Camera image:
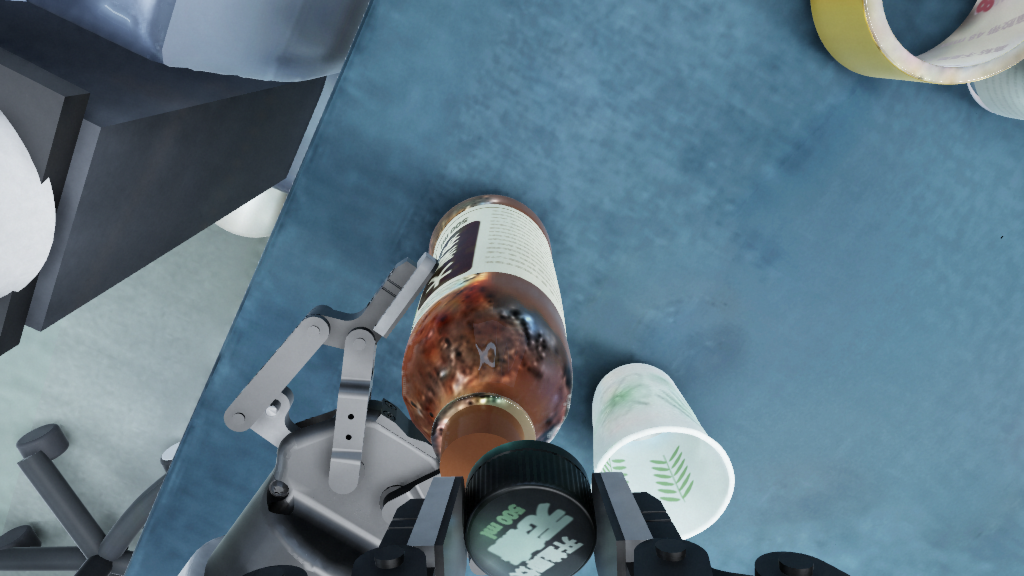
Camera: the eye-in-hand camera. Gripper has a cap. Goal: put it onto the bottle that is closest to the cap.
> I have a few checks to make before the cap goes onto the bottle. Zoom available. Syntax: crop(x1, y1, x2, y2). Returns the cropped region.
crop(360, 250, 680, 570)
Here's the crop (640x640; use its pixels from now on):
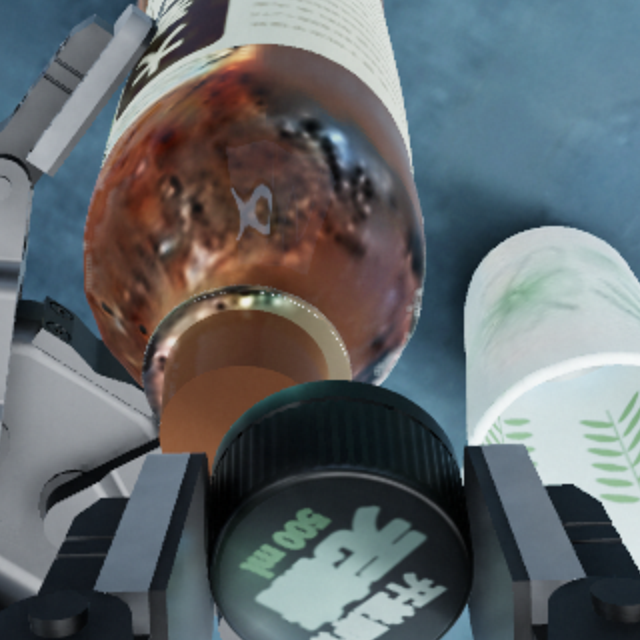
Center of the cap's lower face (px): (335, 483)
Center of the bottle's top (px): (243, 437)
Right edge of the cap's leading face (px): (459, 488)
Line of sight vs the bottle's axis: 38 deg
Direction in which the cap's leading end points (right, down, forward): [0.01, -0.36, 0.93]
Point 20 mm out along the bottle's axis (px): (234, 533)
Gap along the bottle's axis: 26.8 mm
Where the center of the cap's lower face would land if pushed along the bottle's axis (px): (334, 357)
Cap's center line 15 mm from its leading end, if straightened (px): (336, 572)

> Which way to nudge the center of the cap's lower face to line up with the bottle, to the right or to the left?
Left

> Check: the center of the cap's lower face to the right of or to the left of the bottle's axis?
Right

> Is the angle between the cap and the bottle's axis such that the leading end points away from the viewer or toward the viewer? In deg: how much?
Away, 1 deg

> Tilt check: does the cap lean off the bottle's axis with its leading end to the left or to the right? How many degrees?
Left, 1 deg

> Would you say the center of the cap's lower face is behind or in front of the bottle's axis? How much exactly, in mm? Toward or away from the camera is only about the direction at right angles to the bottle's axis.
In front, 14.7 mm

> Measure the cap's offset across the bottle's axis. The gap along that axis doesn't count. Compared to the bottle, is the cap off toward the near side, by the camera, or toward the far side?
Toward the near side, 14.7 mm.
